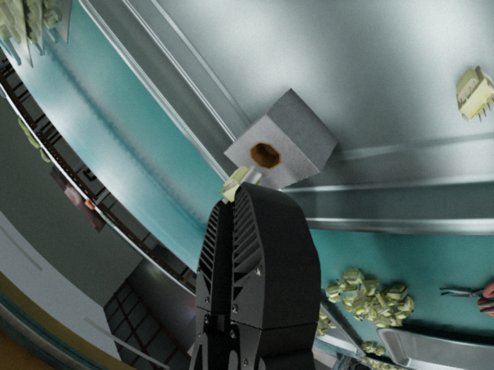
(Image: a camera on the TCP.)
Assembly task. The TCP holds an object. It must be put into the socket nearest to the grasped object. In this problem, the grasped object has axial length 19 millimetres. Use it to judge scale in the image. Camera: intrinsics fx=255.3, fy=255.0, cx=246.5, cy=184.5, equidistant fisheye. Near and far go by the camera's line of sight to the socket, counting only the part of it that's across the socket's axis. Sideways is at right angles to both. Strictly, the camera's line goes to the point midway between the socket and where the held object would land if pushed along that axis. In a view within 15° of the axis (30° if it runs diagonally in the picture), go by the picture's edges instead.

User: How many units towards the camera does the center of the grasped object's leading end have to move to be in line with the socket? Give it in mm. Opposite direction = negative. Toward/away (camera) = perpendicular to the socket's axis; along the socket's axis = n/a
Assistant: 2

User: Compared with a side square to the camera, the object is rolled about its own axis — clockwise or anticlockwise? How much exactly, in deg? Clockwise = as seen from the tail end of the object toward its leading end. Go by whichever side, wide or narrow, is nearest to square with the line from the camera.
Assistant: 11 degrees clockwise

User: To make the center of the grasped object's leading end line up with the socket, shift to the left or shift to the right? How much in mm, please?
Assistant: 0 mm

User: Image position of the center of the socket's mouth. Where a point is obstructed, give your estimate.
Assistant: (264, 156)

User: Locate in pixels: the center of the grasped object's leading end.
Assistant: (249, 175)

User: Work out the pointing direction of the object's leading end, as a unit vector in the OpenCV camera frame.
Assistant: [0.51, -0.66, 0.55]

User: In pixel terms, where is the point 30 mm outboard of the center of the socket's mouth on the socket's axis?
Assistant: (233, 195)

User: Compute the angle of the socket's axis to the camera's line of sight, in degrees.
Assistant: 54

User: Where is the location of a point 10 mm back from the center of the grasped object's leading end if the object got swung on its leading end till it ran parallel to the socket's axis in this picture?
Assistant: (238, 188)

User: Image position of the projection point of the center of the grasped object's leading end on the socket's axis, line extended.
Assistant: (250, 173)

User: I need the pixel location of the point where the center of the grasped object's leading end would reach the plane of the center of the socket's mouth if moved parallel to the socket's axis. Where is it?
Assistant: (263, 157)

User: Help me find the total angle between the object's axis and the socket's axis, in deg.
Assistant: 5
